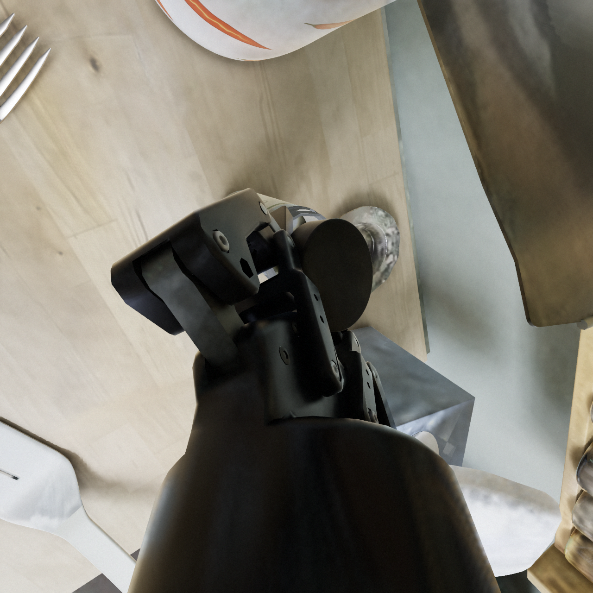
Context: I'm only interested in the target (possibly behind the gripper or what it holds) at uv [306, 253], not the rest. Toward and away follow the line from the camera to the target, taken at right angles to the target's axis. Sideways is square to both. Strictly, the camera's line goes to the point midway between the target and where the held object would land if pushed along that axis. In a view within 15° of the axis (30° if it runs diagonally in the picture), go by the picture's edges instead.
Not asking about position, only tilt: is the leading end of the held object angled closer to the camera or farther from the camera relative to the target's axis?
closer

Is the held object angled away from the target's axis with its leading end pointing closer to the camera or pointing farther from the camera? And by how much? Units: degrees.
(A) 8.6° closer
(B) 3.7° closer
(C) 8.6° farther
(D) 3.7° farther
A
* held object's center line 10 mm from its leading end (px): [334, 275]
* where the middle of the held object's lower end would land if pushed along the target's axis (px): [292, 260]
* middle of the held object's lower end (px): [318, 275]

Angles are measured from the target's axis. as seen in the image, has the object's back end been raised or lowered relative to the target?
it's been raised.

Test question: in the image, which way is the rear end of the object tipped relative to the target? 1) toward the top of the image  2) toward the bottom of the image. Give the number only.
1
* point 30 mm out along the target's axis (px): [335, 268]
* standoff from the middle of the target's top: 28.4 mm
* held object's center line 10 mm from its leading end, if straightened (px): [329, 281]

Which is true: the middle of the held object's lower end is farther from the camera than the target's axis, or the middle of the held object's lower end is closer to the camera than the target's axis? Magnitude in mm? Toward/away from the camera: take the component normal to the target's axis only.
5.8 mm closer

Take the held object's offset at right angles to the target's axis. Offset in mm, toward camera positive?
5.8 mm
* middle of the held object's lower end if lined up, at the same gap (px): [334, 267]

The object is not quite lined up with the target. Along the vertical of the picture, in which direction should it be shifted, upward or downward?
Upward

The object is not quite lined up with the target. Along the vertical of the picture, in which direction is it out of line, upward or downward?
Downward
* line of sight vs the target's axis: 31.3°
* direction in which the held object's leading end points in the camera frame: [-0.68, -0.04, 0.73]
